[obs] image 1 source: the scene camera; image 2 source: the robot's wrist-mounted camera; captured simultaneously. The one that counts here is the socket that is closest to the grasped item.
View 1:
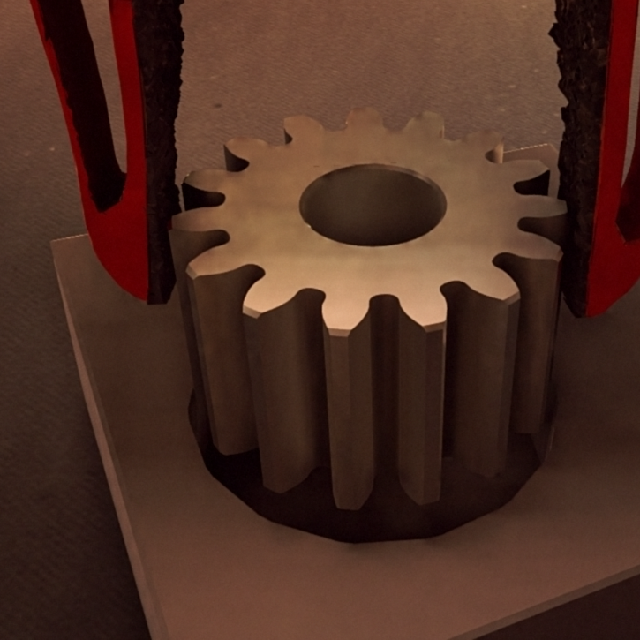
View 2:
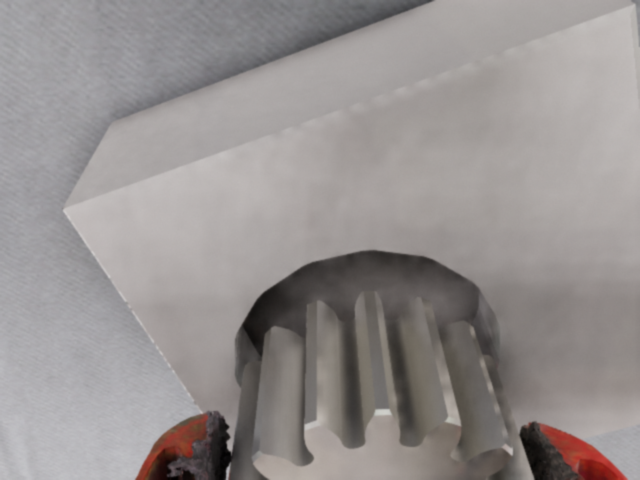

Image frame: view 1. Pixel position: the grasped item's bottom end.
(376, 375)
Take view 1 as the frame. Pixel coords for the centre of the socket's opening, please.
(377, 391)
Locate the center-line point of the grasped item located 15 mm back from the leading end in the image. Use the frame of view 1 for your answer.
(374, 278)
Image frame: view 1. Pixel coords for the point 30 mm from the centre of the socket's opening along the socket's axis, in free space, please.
(383, 198)
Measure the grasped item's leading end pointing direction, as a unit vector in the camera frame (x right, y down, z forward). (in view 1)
[-0.05, 0.78, 0.62]
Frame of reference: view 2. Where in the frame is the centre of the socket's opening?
(367, 361)
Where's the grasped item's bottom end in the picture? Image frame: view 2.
(368, 392)
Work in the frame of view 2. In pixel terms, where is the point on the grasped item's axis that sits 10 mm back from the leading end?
(372, 438)
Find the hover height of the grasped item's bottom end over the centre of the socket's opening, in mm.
5.2
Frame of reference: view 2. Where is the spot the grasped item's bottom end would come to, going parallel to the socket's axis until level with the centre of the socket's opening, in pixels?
(365, 370)
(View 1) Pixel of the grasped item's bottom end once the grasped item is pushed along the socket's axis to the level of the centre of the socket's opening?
(375, 404)
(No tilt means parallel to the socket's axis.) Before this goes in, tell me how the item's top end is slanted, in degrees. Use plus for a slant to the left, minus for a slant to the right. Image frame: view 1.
+2.1°
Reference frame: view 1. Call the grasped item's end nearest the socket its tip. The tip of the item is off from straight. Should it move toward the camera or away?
away
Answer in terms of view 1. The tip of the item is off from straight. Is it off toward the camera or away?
toward
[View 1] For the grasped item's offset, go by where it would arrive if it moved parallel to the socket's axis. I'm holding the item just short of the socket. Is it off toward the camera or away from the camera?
It's off toward the camera.
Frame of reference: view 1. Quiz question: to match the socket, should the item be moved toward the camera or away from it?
Away from it
